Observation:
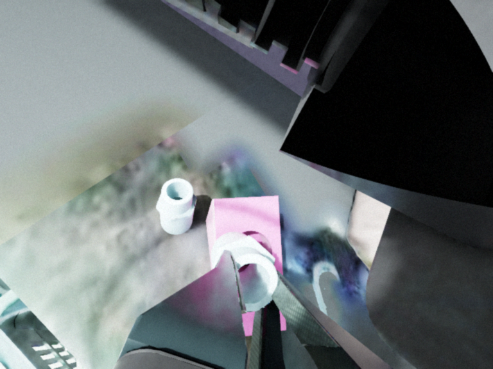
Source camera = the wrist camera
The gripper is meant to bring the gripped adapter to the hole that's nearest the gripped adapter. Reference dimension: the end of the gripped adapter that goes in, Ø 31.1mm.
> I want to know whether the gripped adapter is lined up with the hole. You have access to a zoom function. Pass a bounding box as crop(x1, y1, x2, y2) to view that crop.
crop(170, 180, 310, 320)
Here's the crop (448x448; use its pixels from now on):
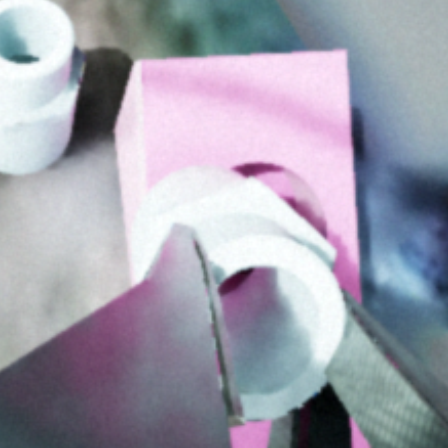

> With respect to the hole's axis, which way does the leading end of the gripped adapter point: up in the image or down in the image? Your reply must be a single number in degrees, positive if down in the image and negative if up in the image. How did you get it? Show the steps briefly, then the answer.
Leading end at (203, 237)
50 mm back along its center line: (246, 305)
If it were straight, that would be at (244, 308)
The difference has a component of 2.8 px up in the image
At about 6.76 px/mm, that's 2.8 / 6.76 = 0.4 mm
Its back end leans asin(0.4 / 50) = 0° that way
Answer: 0

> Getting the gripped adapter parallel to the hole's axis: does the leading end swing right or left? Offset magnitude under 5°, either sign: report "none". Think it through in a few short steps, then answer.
Leading end at (203, 237)
50 mm back along its center line: (246, 305)
If it were straight, that would be at (244, 308)
The difference has a component of 2.0 px right
At about 6.53 px/mm, that's 2.0 / 6.53 = 0.3 mm
Its back end leans asin(0.3 / 50) = 0° that way
Answer: none
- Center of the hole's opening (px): (257, 235)
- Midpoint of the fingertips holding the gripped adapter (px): (244, 291)
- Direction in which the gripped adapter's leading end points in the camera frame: [-0.18, 0.08, 0.98]
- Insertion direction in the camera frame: [-0.17, 0.07, 0.98]
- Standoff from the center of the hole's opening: 1.7 mm
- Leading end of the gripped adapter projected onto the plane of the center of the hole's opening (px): (202, 235)
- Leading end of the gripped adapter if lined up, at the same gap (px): (258, 237)
